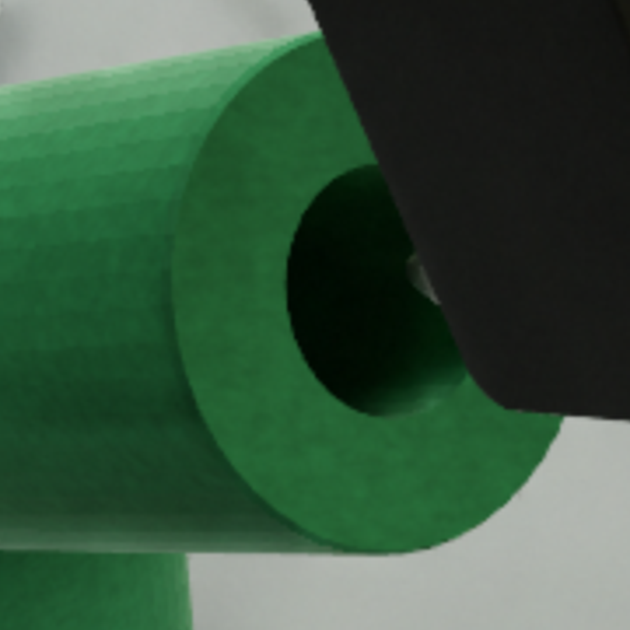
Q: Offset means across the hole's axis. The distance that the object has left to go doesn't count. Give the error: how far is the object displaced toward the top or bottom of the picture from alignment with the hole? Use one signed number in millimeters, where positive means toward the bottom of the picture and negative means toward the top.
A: -1 mm
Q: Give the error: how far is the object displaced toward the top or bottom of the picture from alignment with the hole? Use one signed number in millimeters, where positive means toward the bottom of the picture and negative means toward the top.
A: -1 mm
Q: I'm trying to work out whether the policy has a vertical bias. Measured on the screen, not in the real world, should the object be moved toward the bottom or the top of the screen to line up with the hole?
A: Bottom
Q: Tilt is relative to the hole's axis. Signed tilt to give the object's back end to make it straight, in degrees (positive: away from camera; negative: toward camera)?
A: +4°
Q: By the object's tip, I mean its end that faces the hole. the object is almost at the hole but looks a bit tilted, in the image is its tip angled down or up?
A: its tip is angled up.
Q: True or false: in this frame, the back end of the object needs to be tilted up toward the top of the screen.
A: True
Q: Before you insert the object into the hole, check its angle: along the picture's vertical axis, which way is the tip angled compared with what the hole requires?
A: Up
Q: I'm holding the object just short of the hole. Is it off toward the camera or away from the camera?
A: It's off toward the camera.
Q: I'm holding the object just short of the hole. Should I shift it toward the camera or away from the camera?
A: I should shift it away from the camera.
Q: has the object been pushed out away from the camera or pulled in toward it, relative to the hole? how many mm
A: pulled in toward the camera, 5 mm
